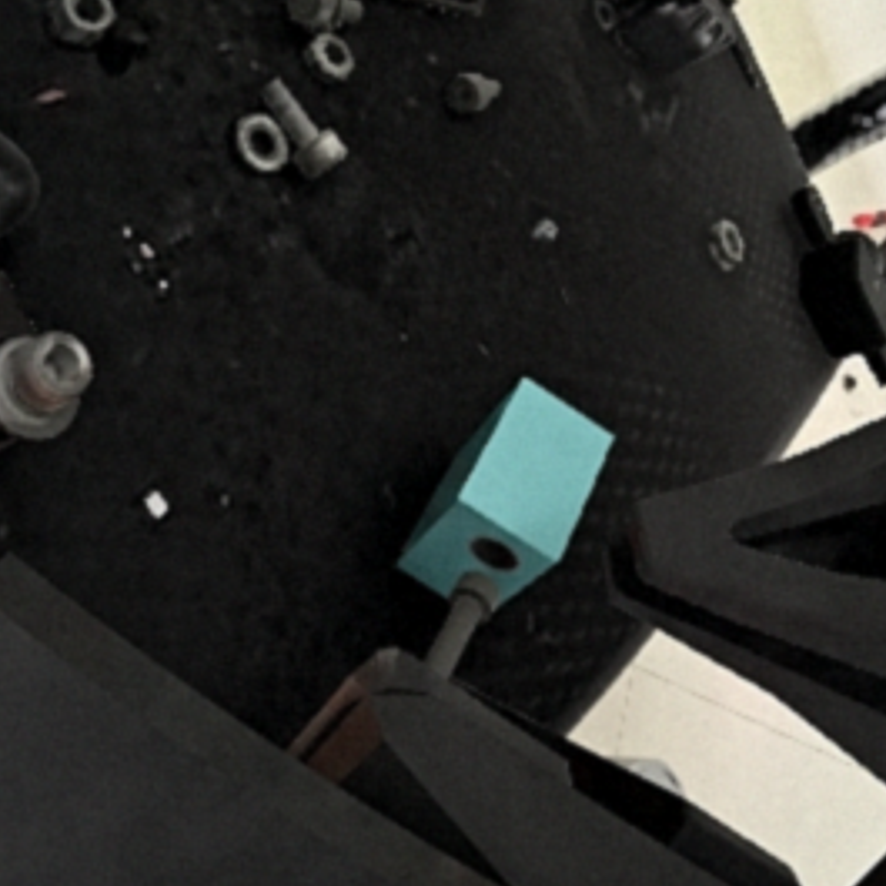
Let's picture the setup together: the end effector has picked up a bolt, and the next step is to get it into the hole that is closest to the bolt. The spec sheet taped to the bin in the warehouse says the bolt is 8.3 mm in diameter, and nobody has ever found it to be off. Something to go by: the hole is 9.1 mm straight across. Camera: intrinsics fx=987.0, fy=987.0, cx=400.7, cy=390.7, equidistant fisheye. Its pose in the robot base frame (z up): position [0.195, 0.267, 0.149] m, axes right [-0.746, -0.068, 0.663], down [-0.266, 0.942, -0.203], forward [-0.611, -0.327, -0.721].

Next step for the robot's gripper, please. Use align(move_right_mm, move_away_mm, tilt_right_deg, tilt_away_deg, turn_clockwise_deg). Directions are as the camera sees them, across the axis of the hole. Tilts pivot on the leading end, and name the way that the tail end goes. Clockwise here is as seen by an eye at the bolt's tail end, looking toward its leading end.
align(-0.4, 2.0, 1, 12, 0)
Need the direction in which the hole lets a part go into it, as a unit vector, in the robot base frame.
[-0.51, -0.86, 0.00]
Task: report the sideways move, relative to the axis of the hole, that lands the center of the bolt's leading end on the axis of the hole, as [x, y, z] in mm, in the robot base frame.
[-0.8, 0.5, -1.8]
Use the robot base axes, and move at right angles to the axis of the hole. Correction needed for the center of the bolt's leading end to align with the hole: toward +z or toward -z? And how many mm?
-z, 1.8 mm
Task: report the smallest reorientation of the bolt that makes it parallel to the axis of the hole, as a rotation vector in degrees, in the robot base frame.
[-8, 5, 8]
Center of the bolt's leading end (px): [480, 585]
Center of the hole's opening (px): [493, 554]
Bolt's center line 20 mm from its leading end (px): [436, 667]
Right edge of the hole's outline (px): [516, 565]
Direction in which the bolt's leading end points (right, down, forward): [0.41, -0.53, 0.74]
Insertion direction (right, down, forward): [0.44, -0.68, 0.59]
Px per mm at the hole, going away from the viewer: 2.8
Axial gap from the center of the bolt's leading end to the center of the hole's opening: 8.1 mm
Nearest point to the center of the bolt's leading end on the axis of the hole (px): [476, 589]
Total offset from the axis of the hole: 2.0 mm
